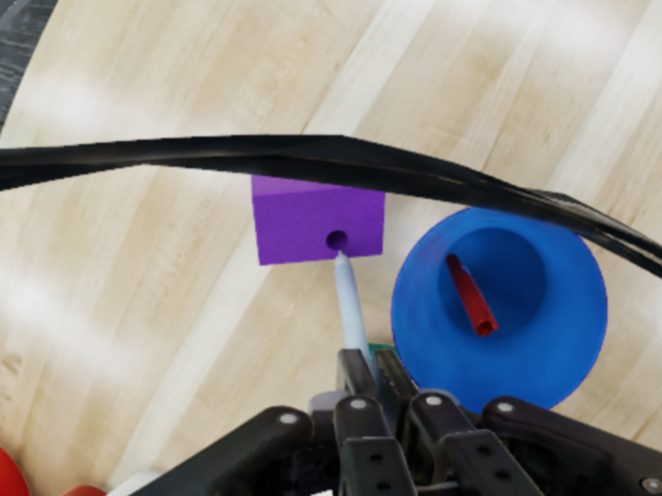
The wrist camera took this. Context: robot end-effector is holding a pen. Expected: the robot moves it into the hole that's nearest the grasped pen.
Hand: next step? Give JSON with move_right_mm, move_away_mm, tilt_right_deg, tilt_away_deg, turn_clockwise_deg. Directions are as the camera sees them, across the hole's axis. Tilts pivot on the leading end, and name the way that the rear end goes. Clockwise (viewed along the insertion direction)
{"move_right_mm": 0.0, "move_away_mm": -4.9, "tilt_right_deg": 4, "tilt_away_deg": -5, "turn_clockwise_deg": 0}
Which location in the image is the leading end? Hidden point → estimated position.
(340, 250)
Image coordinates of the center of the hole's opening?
(337, 240)
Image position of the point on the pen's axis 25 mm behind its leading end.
(346, 288)
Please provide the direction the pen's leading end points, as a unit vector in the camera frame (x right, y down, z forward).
[-0.01, -0.67, 0.74]
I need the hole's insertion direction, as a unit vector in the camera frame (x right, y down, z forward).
[-0.06, -0.59, 0.81]
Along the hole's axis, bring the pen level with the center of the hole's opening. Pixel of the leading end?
(339, 249)
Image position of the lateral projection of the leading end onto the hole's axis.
(337, 241)
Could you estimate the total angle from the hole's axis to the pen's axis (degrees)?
6
